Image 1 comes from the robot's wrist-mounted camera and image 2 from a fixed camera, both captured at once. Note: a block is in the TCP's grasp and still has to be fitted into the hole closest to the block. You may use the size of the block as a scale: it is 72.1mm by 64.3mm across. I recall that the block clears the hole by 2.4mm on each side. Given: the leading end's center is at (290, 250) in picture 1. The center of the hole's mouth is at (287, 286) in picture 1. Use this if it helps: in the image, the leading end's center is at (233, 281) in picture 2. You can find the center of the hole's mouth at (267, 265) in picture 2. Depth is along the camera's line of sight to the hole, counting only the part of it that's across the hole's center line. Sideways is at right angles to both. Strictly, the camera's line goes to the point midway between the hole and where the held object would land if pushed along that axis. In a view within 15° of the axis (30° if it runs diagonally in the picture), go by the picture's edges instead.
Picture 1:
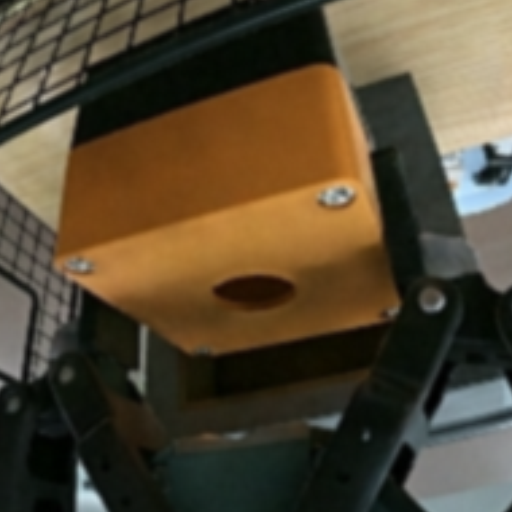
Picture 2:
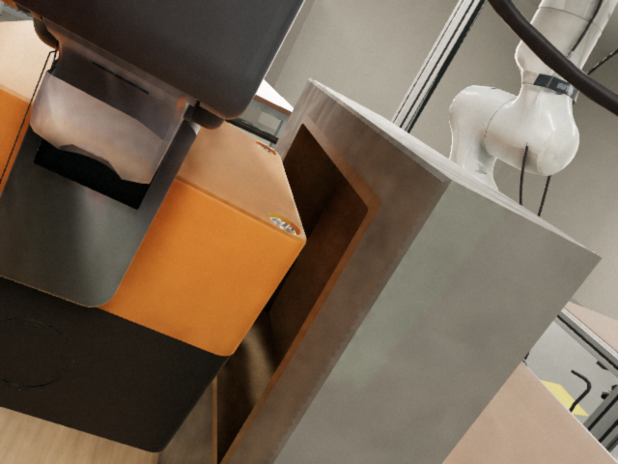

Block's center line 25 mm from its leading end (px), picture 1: (263, 213)
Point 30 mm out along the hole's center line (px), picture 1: (251, 240)
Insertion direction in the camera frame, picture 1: [0.39, 0.49, 0.78]
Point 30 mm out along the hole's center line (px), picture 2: (161, 225)
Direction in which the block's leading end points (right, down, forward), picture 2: [0.83, 0.44, 0.33]
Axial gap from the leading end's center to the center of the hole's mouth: 0.0053 m
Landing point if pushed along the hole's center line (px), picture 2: (250, 287)
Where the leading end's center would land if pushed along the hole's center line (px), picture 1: (295, 257)
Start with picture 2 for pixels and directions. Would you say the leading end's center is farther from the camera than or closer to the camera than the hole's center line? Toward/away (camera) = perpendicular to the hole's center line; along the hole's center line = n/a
Farther
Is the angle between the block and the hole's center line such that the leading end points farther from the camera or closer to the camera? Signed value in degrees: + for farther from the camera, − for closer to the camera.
+1
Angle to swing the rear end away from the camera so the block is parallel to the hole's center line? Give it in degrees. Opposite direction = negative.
+1
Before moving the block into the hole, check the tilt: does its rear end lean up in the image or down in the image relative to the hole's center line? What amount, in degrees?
5 degrees up
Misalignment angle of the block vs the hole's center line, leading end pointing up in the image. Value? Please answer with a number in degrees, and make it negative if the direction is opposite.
-5
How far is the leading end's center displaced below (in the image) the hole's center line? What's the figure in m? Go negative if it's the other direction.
+0.0075
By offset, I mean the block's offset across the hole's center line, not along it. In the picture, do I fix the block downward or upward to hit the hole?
Fix it upward in the picture.
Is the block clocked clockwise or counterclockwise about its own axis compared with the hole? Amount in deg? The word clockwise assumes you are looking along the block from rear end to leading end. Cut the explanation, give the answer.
1 degree clockwise
